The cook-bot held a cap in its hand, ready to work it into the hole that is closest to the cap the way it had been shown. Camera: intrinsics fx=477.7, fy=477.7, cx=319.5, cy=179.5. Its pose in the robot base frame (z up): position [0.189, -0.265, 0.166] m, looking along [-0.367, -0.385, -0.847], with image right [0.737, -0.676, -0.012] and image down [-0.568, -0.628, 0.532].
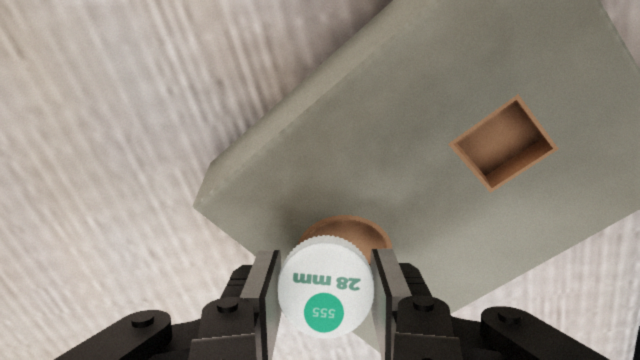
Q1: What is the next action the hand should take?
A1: Swing the cap's back end 32° further from the camera, pivoting on its leading end. Move the cap 7 mm to the right and 3 mm further from the camera. Then guide it straight in.
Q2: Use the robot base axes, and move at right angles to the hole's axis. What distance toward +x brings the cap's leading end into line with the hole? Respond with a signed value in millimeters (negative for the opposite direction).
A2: +3
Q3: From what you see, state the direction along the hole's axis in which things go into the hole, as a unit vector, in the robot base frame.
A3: [0.00, 0.00, -1.00]
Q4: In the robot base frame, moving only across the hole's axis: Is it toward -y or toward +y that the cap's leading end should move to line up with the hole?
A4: -y
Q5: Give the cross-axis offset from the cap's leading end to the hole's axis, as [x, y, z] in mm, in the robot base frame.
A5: [3.3, -6.4, 0.0]
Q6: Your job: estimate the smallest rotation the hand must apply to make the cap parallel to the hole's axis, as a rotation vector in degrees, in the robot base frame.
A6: [24, -22, 0]
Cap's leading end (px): (326, 280)
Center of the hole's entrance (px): (344, 254)
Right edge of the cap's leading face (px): (372, 279)
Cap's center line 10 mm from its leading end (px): (325, 287)
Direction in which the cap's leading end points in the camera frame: [0.01, 0.00, 1.00]
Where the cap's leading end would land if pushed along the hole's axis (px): (326, 248)
